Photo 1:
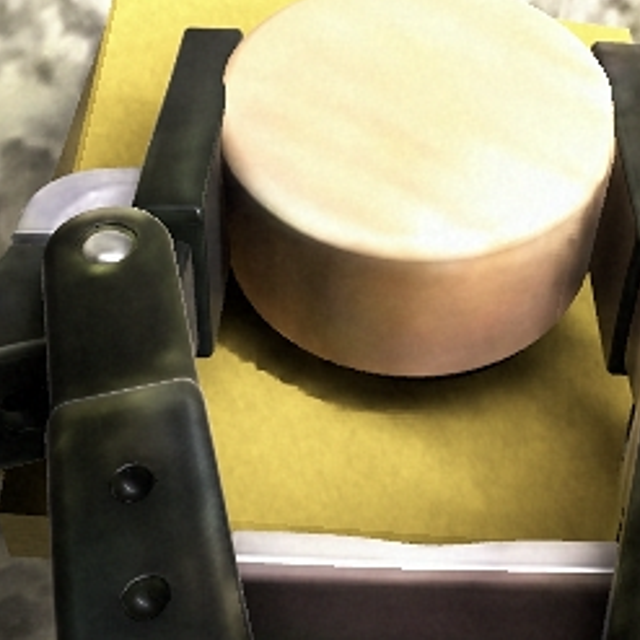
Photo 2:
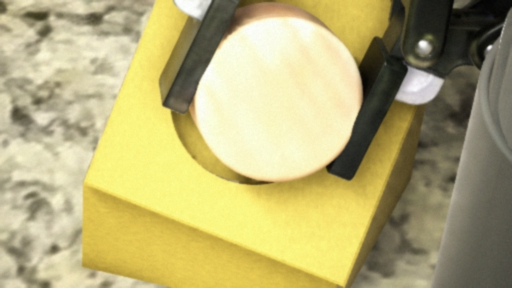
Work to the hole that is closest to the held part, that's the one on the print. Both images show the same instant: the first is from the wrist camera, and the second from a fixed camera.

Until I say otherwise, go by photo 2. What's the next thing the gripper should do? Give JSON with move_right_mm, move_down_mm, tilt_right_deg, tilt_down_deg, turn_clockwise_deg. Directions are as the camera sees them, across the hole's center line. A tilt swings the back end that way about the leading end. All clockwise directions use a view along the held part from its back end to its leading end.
{"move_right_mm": -2.8, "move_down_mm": 5.2, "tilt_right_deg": -4, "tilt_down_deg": -12, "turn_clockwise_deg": 0}
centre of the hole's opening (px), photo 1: (404, 214)
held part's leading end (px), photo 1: (408, 224)
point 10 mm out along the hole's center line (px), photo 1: (418, 173)
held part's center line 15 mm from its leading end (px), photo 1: (413, 142)
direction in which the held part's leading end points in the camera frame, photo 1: [-0.03, 0.72, 0.69]
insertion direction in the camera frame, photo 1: [-0.17, 0.59, 0.79]
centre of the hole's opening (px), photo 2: (254, 100)
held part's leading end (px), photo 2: (266, 82)
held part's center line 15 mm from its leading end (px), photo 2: (275, 94)
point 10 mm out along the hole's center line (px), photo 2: (257, 101)
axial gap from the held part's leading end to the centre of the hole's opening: 6.7 mm
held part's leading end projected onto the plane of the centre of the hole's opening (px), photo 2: (264, 82)
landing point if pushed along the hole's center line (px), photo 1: (399, 250)
